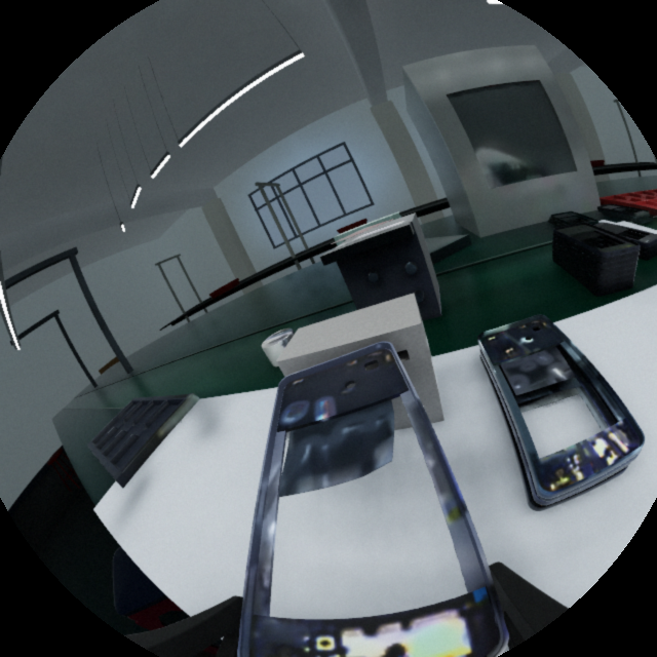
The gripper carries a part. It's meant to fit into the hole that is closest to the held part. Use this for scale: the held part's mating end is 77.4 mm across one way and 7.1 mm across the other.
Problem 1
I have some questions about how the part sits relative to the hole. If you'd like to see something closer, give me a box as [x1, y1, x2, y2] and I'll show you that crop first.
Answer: [100, 247, 510, 657]
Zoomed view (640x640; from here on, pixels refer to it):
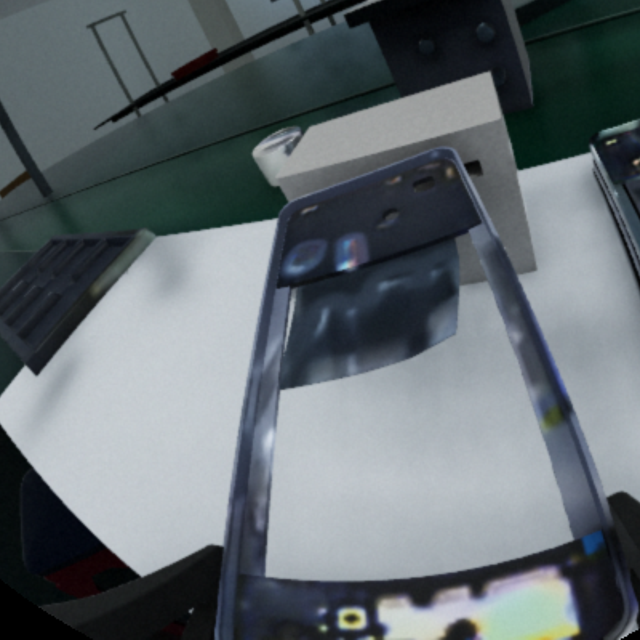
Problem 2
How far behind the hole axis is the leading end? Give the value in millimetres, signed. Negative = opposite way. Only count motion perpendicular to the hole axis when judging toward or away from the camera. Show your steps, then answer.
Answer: Leading end at (366, 180), hole at (396, 188)
Gap along the axis ≈ 10.6 mm
Pushed straight in, it lands at (371, 166)
Its miss has a component of 14.1 px toward the viewer
Scale that way ≈ 1.83 px/mm
Offset = 14.1 / 1.83 = 7.7 mm
Answer: -7.7
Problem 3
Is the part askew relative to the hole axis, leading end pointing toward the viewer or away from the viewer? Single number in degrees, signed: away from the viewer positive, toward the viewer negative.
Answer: 6
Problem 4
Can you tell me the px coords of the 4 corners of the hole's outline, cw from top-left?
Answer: (317, 198), (479, 159), (484, 175), (324, 211)
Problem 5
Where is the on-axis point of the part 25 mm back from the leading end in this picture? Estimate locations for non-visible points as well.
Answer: (369, 217)
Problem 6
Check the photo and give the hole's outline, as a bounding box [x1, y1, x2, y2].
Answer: [317, 159, 484, 211]
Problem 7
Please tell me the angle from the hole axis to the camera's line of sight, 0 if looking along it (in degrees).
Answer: 37
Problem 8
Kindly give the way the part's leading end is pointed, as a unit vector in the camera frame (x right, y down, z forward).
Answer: [-0.03, -0.43, 0.90]
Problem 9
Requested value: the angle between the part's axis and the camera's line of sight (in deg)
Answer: 33
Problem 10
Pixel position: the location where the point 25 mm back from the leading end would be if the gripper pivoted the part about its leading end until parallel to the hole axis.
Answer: (352, 219)
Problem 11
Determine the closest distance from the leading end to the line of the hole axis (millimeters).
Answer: 15.4
